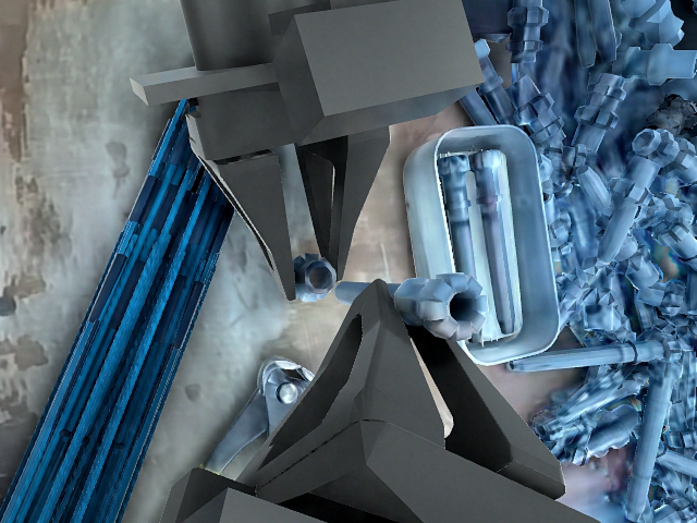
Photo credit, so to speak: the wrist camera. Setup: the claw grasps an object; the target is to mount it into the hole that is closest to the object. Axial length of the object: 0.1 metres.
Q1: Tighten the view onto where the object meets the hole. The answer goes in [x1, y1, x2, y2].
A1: [270, 250, 380, 360]
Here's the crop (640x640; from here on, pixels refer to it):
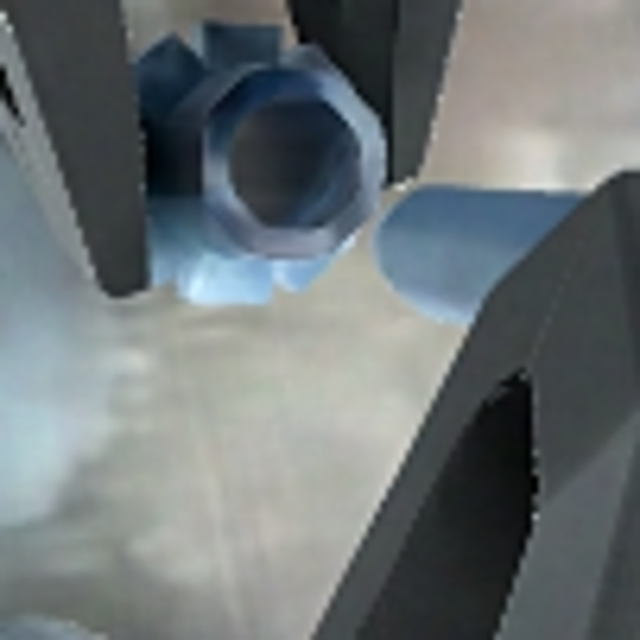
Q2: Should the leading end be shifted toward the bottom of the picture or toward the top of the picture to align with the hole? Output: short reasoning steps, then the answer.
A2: Leading end at (412, 244), hole at (295, 162)
Gap along the axis ≈ 1.4 mm
Pushed straight in, it lands at (406, 244)
Its miss has a component of 78.5 px toward the bottom of the picture
Scale that way ≈ 13.2 px/mm
Offset = 78.5 / 13.2 = 5.9 mm
Answer: Up
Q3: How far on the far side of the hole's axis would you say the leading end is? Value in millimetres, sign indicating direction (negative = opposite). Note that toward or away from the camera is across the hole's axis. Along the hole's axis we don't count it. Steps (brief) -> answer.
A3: Leading end at (412, 244), hole at (295, 162)
Gap along the axis ≈ 1.4 mm
Pushed straight in, it lands at (406, 244)
Its miss has a component of 113.5 px further from the camera
Scale that way ≈ 12.59 px/mm
Offset = 113.5 / 12.59 = 9.0 mm
Answer: 9.0
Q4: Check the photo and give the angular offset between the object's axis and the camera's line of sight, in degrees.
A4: 18 degrees
